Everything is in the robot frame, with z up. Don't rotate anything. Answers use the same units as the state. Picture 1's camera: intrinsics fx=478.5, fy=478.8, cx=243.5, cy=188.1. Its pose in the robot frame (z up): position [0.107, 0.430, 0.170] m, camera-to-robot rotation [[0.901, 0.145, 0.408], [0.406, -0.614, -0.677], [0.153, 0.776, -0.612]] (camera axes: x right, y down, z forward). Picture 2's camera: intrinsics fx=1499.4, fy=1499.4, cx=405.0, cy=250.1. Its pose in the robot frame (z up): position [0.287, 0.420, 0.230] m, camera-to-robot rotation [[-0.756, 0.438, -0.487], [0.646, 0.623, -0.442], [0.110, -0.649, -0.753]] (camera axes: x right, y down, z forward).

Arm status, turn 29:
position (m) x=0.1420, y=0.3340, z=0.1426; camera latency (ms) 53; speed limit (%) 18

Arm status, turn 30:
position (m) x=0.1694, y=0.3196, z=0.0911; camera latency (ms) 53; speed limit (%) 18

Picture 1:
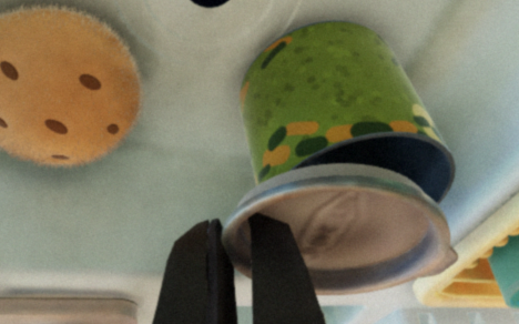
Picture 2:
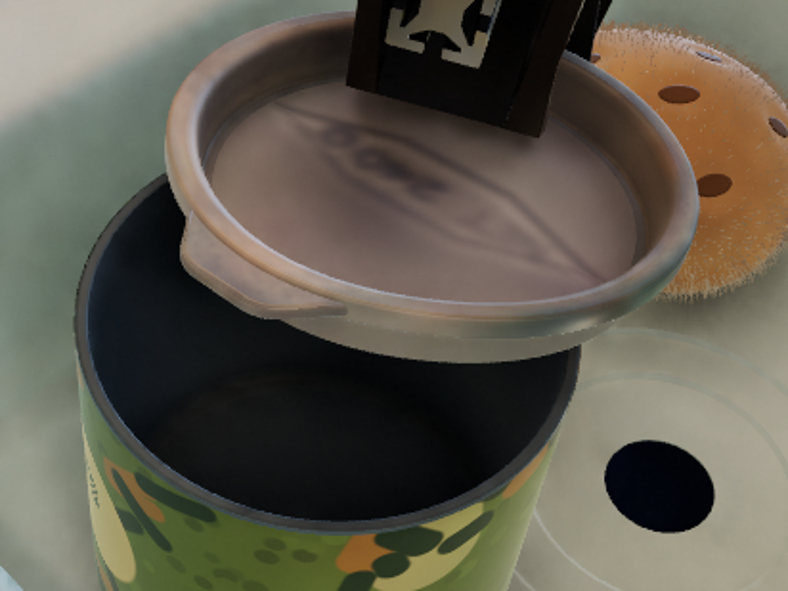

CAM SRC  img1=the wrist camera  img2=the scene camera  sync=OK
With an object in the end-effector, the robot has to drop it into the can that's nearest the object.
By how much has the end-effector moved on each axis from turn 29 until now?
x=0.0274, y=-0.0144, z=-0.0515
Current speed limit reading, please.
18%
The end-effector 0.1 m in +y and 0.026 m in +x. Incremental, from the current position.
x=0.0260, y=0.1000, z=0.0000
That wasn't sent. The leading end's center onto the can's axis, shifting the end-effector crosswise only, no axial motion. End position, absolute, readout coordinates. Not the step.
x=0.1832, y=0.3199, z=0.0911
